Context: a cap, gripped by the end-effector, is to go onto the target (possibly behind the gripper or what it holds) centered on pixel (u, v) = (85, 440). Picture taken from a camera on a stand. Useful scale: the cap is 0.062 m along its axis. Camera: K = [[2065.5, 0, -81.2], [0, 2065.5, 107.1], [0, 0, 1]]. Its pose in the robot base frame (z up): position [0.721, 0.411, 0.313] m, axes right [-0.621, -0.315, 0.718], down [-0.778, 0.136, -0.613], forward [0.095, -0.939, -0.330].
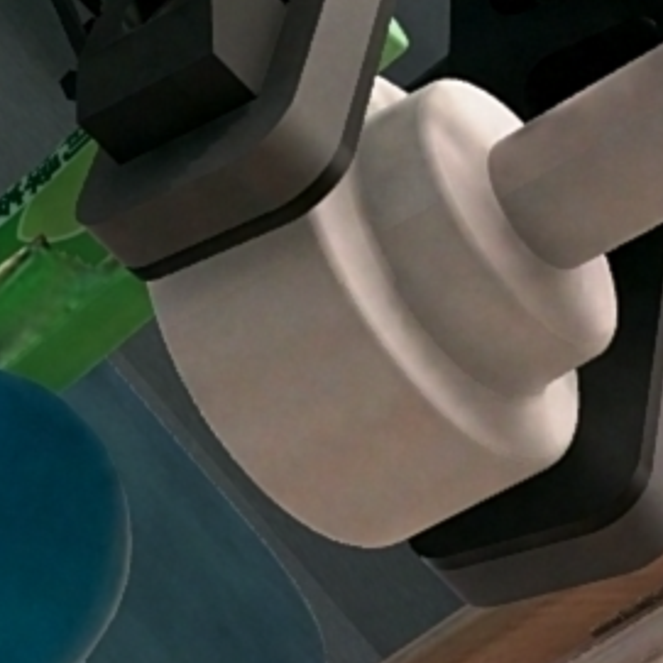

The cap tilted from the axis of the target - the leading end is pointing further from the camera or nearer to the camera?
further

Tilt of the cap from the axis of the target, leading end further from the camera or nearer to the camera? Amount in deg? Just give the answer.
further, 13 deg

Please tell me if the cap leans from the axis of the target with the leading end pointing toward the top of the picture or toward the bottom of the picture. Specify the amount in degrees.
up, 6 deg

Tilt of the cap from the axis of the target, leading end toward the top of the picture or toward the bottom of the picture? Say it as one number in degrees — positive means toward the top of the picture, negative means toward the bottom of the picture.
+6

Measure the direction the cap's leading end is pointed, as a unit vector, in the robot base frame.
[0.09, -0.23, -0.97]

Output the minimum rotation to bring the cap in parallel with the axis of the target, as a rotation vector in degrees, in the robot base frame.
[13, 5, 0]

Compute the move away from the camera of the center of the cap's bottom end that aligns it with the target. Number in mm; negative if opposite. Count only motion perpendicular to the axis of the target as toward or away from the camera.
-1.7

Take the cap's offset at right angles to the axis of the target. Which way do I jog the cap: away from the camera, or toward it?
toward

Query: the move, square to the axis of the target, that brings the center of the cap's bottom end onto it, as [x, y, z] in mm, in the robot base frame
[3.7, 1.4, 0.0]

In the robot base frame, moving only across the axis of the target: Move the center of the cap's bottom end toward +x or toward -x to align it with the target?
+x
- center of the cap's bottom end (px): (283, 345)
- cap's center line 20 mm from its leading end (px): (482, 234)
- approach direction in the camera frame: [-0.72, 0.61, 0.33]
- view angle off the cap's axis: 62 deg
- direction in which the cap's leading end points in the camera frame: [-0.68, 0.50, 0.54]
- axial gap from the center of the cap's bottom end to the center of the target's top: 18.6 mm
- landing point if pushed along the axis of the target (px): (115, 470)
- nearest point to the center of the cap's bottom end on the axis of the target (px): (253, 314)
